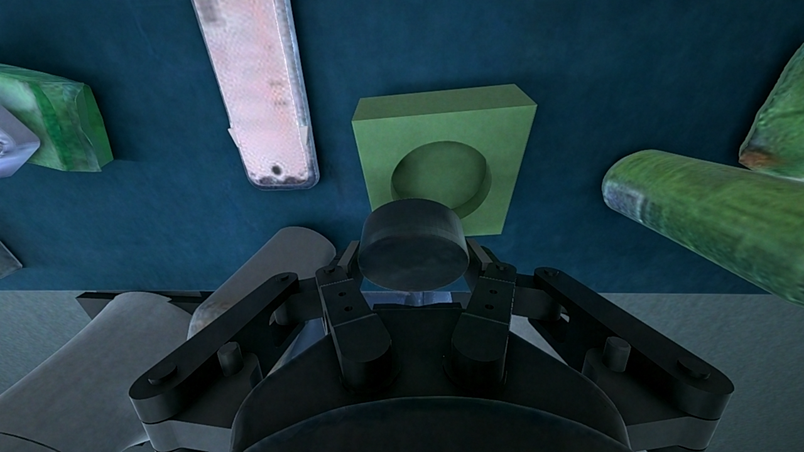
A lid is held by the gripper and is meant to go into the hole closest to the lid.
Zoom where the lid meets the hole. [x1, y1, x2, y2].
[290, 50, 590, 350]
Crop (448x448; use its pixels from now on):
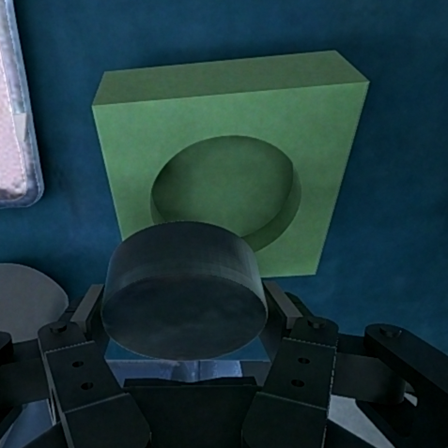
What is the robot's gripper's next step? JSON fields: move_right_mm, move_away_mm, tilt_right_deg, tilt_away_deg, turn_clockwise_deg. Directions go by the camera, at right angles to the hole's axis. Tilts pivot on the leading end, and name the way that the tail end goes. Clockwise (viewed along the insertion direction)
{"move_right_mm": 20.9, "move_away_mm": -10.0, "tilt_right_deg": 1, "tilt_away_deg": -4, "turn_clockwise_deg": 0}
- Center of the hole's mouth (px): (224, 206)
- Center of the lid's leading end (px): (182, 274)
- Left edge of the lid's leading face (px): (110, 281)
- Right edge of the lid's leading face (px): (257, 267)
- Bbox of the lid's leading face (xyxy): [108, 220, 256, 314]
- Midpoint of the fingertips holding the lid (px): (183, 306)
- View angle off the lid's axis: 51°
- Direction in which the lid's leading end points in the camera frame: [0.00, -0.75, 0.66]
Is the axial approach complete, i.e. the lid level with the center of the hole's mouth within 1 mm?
No
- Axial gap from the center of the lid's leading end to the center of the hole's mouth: 30.2 mm
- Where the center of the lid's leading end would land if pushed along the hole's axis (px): (180, 228)
